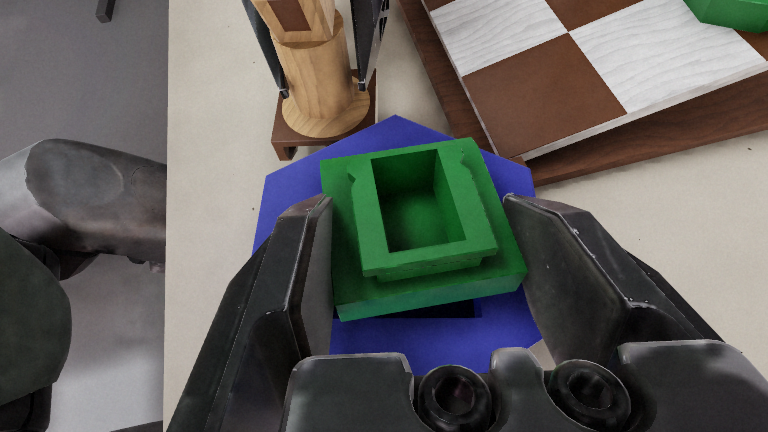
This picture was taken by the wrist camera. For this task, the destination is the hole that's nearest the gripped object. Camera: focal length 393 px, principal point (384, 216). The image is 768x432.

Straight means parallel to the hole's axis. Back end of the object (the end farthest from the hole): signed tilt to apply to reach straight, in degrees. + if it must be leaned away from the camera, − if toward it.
-4°

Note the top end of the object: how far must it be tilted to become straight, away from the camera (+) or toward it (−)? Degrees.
-4°

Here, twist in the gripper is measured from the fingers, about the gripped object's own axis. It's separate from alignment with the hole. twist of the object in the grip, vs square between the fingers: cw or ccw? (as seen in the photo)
ccw

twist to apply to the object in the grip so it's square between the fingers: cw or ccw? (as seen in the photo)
cw

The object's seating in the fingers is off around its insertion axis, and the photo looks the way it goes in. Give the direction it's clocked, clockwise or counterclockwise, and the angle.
counterclockwise, 8°

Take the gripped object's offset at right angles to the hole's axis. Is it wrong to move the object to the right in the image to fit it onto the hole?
Yes

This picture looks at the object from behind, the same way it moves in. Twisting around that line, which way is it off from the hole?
Counterclockwise.

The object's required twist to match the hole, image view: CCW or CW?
CW

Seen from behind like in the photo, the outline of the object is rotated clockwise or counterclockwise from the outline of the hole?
counterclockwise
